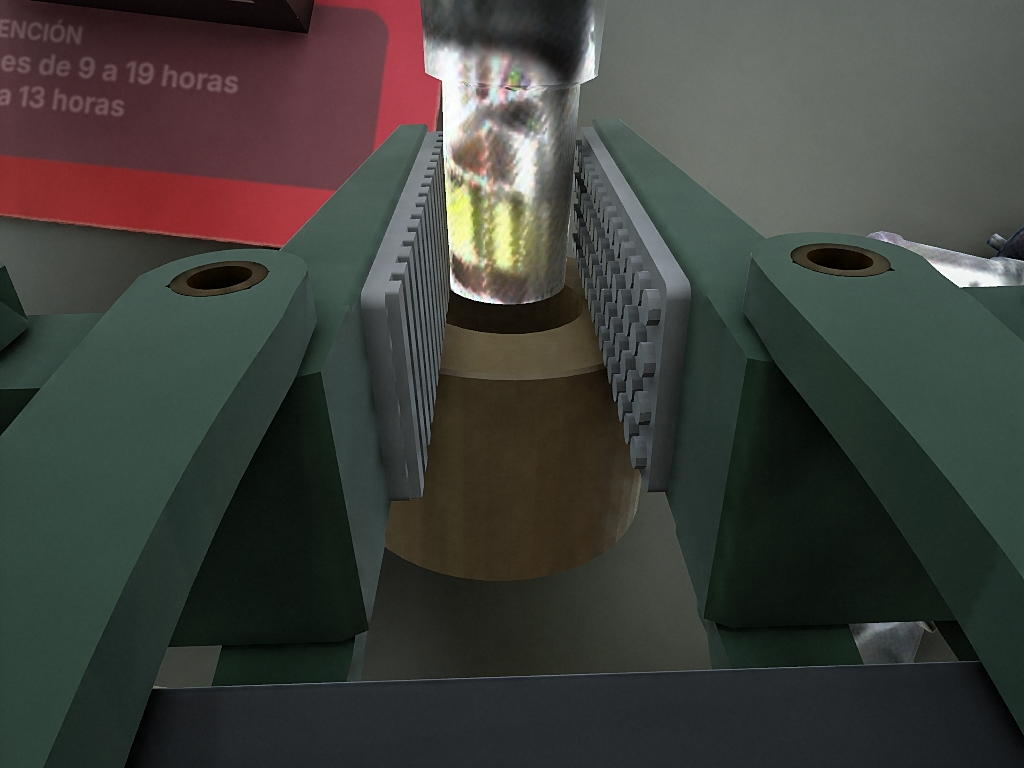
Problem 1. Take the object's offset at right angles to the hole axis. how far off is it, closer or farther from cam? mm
farther, 6 mm
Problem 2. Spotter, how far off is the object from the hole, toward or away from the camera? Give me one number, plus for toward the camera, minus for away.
-6 mm
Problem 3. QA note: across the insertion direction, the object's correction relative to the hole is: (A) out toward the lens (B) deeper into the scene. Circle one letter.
A
